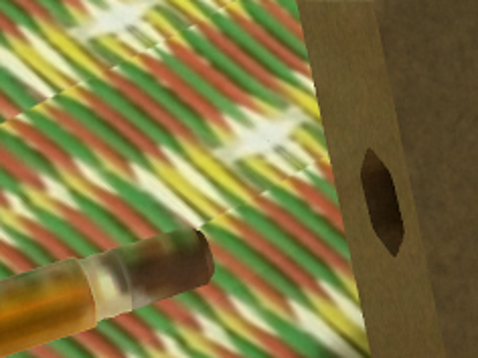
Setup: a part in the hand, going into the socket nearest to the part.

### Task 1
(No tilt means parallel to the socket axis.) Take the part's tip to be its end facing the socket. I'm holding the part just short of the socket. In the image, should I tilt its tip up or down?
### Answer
Down
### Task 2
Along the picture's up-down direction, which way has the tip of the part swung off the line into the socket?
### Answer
Upward
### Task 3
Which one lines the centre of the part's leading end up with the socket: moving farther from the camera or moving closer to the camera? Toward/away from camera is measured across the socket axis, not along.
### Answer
farther
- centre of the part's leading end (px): x=206, y=252
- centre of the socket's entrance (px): x=381, y=202
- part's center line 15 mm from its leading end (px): x=76, y=294
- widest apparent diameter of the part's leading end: 62 px
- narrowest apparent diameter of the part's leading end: 14 px
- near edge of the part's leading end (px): x=213, y=250
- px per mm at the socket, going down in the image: 8.6
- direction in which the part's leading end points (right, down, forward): [0.90, -0.29, 0.33]
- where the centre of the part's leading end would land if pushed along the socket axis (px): x=401, y=201
